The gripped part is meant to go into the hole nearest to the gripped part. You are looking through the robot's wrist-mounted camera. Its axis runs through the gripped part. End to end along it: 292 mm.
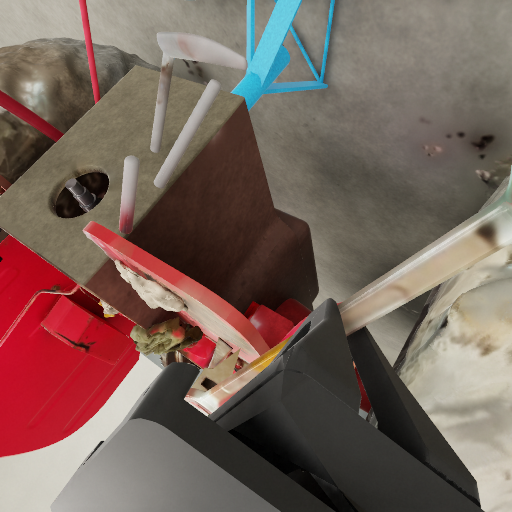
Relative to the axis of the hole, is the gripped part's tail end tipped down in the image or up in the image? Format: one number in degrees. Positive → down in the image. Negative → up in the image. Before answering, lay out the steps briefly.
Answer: Leading end at (195, 410)
50 mm back along its center line: (220, 395)
If it were straight, that would be at (189, 416)
The difference has a component of 20.1 px up in the image
At about 1.62 px/mm, that's 20.1 / 1.62 = 12.4 mm
Its tail end leans asin(12.4 / 50) = 14° that way, so its leading end points down in the image
Answer: -14
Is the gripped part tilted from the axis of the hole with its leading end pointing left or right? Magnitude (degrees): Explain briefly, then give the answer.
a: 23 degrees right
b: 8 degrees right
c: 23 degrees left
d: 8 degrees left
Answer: Leading end at (195, 410)
50 mm back along its center line: (220, 395)
If it were straight, that would be at (189, 416)
The difference has a component of 29.2 px right
At about 1.52 px/mm, that's 29.2 / 1.52 = 19.2 mm
Its tail end leans asin(19.2 / 50) = 23° that way, so its leading end points left
Answer: c
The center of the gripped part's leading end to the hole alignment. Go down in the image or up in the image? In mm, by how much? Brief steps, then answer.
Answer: Leading end at (195, 410), hole at (214, 388)
Gap along the axis ≈ 271.8 mm
Pushed straight in, it lands at (210, 396)
Its miss has a component of 8.0 px down in the image
Scale that way ≈ 0.73 px/mm
Offset = 8.0 / 0.73 = 11.0 mm
Answer: up, 11.0 mm
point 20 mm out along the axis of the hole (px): (213, 388)
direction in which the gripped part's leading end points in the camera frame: [-0.45, 0.50, 0.74]
